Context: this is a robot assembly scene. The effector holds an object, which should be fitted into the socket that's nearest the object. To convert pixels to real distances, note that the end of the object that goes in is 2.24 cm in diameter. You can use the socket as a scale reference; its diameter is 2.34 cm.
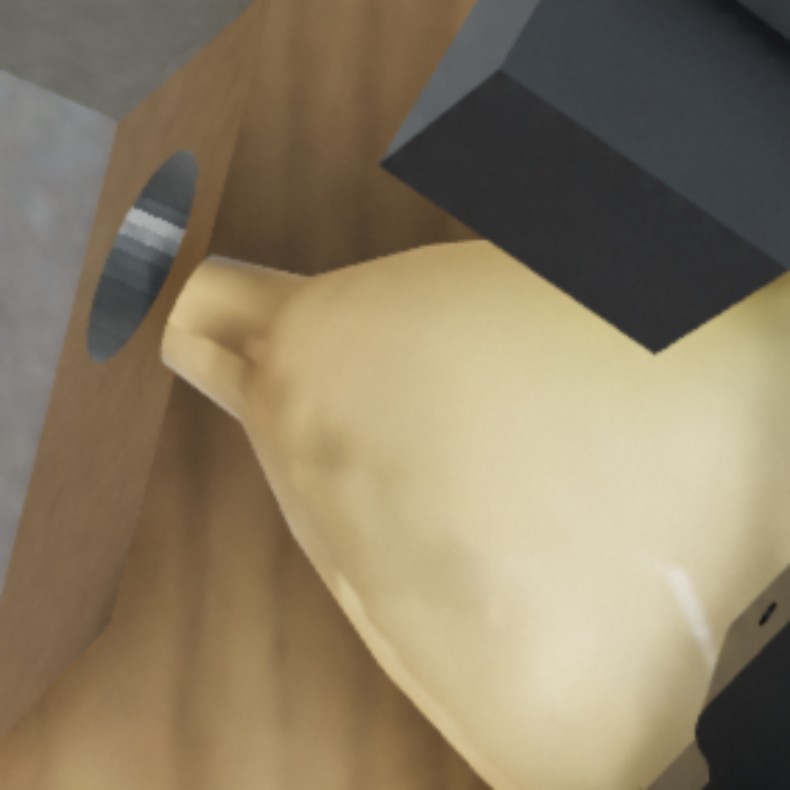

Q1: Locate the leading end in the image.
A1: (181, 305)
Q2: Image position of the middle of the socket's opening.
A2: (142, 256)
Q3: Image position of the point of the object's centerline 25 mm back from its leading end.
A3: (401, 409)
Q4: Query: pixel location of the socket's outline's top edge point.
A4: (189, 150)
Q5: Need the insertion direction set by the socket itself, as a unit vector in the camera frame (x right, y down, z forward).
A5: [-0.89, -0.39, 0.23]
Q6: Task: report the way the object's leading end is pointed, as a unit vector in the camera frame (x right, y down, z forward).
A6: [-0.88, -0.41, 0.23]
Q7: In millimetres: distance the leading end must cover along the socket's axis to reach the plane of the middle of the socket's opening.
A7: 7 mm
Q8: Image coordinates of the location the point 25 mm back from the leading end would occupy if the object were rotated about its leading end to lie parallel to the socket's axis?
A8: (404, 404)
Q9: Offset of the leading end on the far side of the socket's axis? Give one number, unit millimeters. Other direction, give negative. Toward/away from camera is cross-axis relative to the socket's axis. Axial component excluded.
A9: -3
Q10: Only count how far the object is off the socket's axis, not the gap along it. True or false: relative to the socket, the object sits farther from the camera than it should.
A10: False
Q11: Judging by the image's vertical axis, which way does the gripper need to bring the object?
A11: Up
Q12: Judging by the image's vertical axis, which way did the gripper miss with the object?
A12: Down
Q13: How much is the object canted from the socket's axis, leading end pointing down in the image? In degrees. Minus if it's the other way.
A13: -1.2
